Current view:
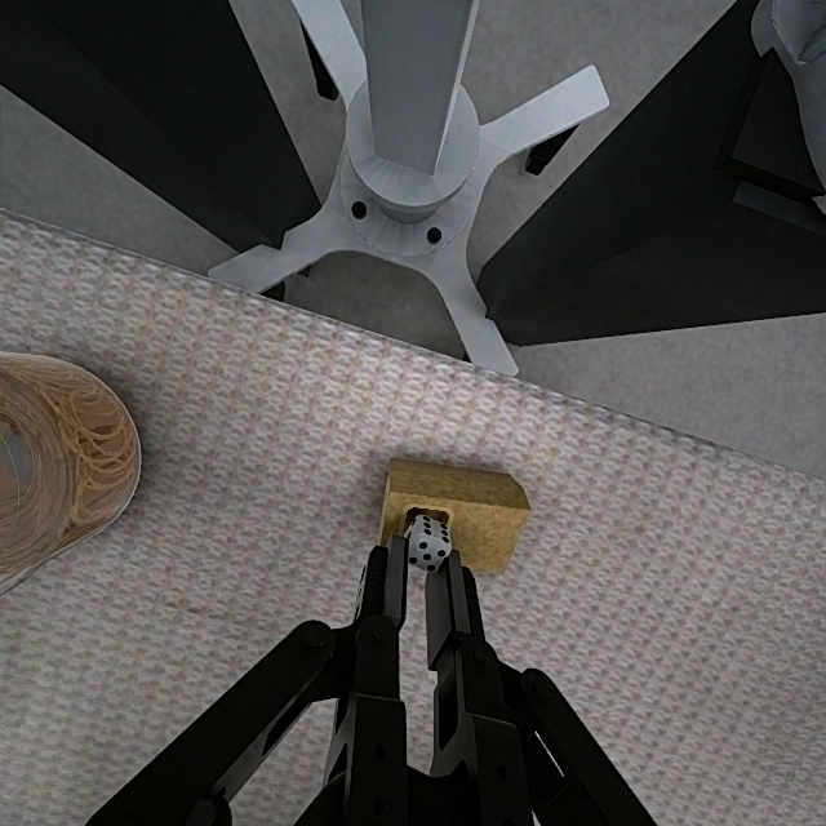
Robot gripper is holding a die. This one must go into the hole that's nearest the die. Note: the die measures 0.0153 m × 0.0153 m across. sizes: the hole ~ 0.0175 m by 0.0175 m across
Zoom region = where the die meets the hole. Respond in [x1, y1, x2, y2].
[390, 470, 520, 600]
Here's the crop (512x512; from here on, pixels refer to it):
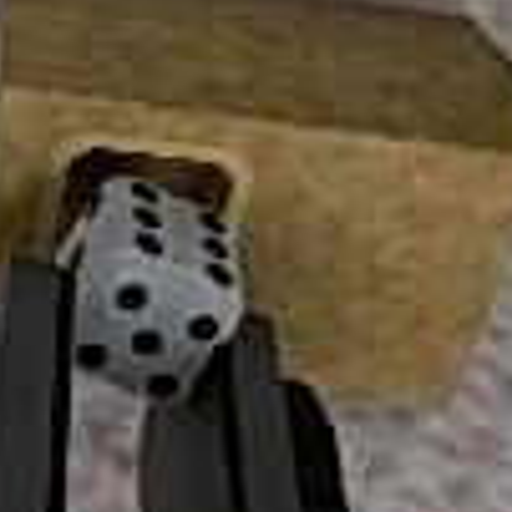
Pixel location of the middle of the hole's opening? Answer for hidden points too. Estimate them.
[141, 216]
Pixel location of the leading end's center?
[139, 238]
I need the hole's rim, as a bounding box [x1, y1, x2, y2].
[46, 144, 239, 283]
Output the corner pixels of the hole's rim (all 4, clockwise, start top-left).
[72, 144], [239, 165], [205, 283], [46, 264]
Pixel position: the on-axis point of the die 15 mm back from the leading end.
[147, 340]
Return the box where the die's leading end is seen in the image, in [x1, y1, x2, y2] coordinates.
[44, 159, 235, 314]
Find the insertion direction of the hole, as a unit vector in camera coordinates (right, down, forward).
[0.00, -0.50, 0.87]
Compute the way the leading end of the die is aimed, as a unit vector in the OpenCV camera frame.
[-0.02, -0.38, 0.93]
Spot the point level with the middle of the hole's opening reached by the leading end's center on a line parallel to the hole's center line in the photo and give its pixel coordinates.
[138, 217]
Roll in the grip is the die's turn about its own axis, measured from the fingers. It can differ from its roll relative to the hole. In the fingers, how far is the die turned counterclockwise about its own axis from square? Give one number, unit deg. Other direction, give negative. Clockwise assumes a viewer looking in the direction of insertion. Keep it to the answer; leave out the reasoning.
-10
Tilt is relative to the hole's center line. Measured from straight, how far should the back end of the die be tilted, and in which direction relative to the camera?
8°, away from the camera
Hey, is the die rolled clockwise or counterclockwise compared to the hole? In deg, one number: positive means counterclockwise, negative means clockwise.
-19
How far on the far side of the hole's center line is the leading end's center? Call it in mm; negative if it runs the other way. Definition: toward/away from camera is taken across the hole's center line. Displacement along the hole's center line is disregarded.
0
